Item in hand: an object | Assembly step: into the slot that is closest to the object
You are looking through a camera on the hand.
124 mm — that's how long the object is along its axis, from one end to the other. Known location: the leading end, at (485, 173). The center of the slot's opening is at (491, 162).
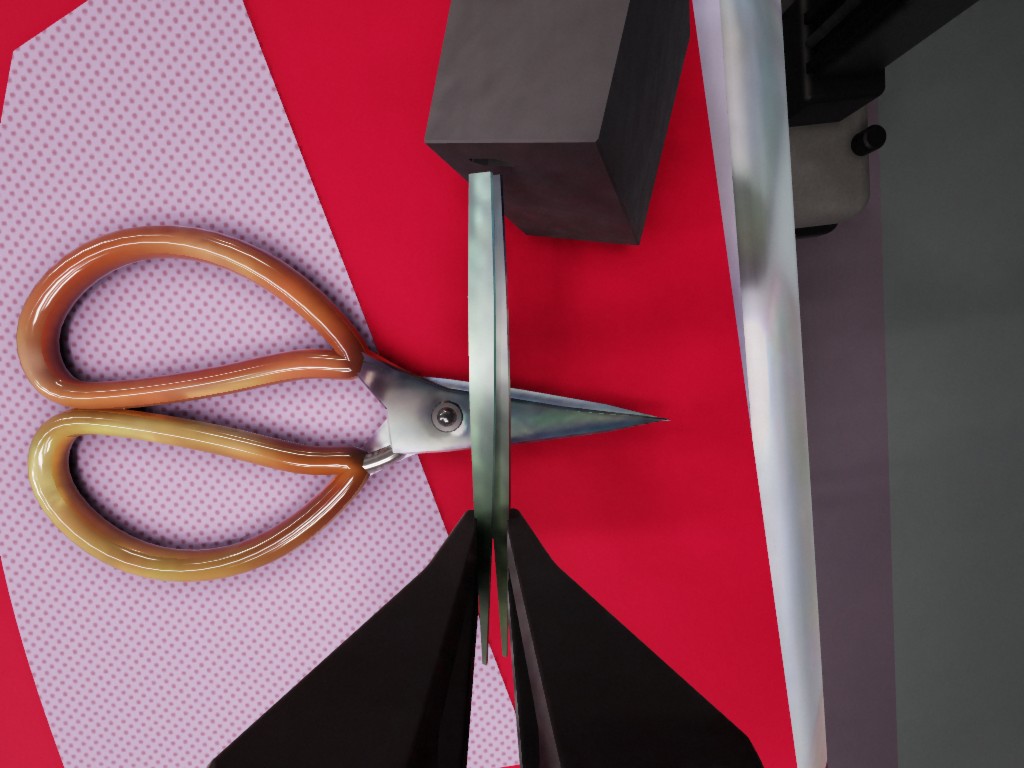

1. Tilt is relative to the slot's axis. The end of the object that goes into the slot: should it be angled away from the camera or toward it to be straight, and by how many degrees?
Away from the camera, 7.3°
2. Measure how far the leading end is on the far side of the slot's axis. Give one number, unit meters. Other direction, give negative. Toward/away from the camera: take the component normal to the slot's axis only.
-0.0090
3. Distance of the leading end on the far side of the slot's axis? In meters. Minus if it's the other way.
-0.0090
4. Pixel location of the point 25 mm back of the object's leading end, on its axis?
(487, 298)
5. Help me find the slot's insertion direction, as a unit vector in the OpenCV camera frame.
[0.22, -0.97, -0.08]
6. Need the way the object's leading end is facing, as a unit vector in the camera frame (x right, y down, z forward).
[-0.01, -0.97, -0.24]
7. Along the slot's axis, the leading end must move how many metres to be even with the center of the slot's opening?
0.0060 m
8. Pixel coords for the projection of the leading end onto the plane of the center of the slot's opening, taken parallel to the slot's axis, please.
(491, 142)
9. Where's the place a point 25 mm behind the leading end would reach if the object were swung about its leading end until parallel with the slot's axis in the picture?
(460, 295)
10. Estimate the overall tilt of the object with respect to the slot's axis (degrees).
15.6
